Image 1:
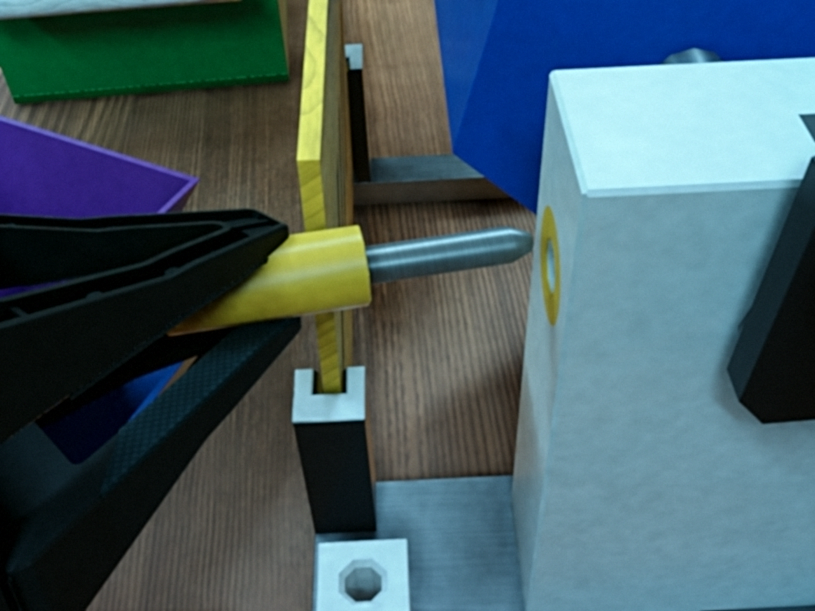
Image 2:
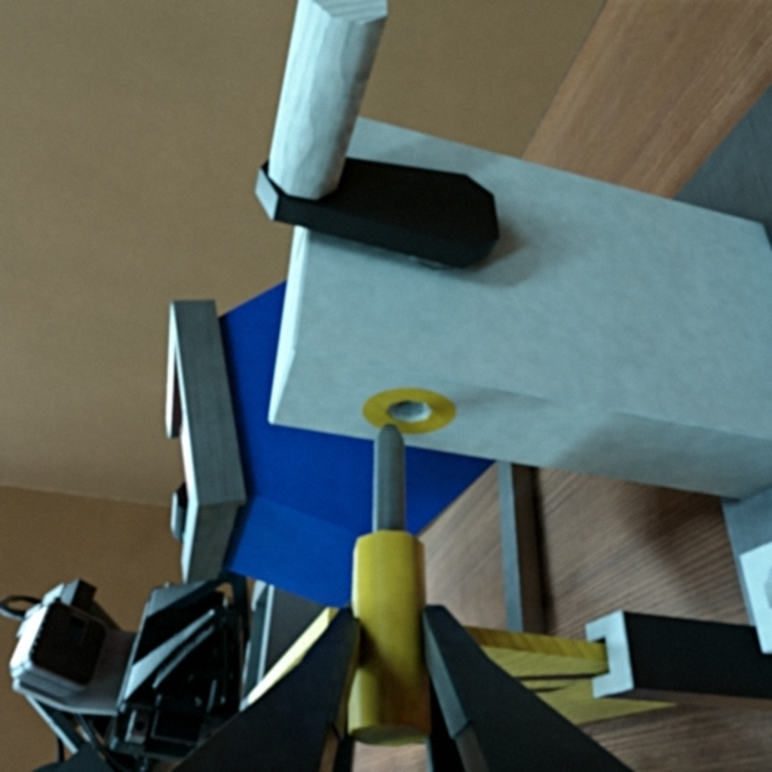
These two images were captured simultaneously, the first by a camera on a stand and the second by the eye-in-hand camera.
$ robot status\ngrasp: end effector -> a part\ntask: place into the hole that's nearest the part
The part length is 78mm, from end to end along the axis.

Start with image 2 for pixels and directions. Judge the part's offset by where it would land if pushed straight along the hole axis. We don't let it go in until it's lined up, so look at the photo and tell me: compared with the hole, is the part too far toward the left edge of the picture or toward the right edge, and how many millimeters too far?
Toward the left edge, 5.2 mm
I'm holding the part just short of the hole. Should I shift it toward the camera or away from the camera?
I should shift it toward the camera.
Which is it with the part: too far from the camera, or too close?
Too far from the camera, 1.7 mm.
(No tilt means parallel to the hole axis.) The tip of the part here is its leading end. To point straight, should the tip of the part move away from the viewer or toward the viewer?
toward
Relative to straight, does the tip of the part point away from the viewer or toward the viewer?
away
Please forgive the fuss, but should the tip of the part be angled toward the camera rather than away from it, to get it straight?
Yes
